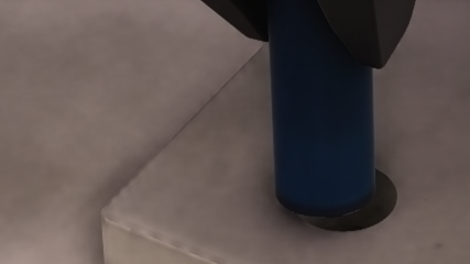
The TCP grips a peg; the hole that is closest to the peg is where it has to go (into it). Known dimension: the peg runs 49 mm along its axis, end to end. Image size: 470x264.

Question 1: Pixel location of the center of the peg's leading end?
[325, 192]
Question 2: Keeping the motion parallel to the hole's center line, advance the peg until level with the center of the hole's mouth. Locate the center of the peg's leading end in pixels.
[325, 202]
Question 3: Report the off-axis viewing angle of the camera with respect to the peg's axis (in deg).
57°
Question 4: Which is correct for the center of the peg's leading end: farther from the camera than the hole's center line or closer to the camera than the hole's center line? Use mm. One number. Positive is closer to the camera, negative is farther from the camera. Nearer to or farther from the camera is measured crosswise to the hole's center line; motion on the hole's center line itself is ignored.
1.4
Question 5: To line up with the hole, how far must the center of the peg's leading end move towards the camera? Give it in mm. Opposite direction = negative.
-1.4
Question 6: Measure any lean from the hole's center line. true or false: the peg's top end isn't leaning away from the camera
false
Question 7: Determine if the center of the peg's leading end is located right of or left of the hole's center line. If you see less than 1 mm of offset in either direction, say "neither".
left
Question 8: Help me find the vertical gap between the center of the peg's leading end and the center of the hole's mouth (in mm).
2.1 mm
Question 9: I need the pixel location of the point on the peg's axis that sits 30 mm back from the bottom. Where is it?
[320, 29]
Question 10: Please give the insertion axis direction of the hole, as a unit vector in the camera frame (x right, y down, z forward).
[0.06, 0.74, 0.67]
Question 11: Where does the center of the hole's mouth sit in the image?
[343, 196]
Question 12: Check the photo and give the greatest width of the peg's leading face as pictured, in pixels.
100 px
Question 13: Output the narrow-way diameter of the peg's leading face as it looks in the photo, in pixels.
54 px
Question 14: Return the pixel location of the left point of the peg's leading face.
[275, 193]
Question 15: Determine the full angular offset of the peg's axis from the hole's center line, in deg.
8°
